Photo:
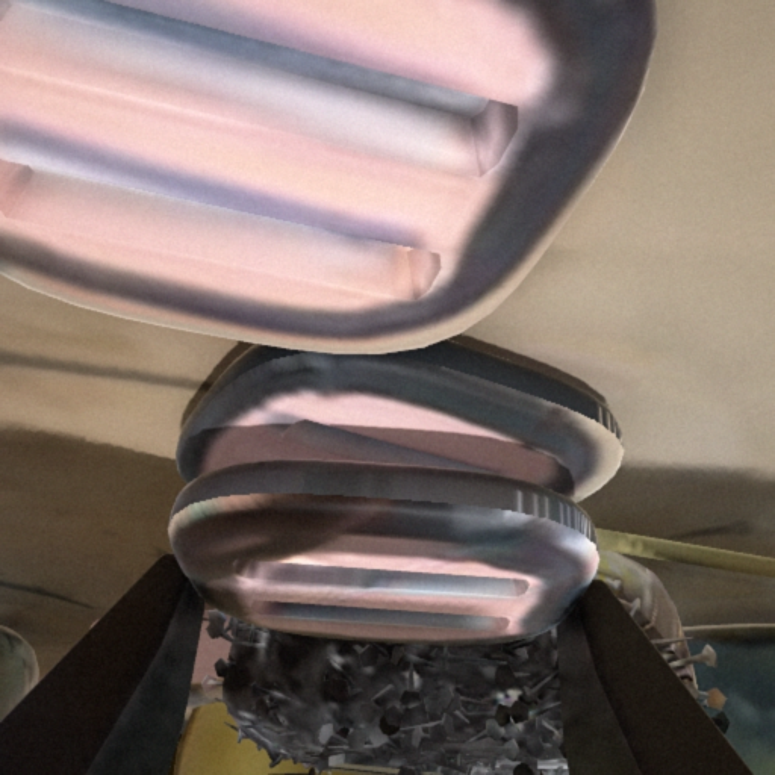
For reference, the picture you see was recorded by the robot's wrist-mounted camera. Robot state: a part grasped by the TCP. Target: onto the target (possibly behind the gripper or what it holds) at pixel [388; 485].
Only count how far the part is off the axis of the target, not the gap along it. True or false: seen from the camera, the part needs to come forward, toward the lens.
True

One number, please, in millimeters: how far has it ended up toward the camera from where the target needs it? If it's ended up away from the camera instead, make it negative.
-4 mm

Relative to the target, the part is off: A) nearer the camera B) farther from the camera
B

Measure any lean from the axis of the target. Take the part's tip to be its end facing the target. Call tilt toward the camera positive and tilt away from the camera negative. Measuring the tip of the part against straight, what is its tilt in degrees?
-2°

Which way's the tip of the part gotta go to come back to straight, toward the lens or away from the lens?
Toward
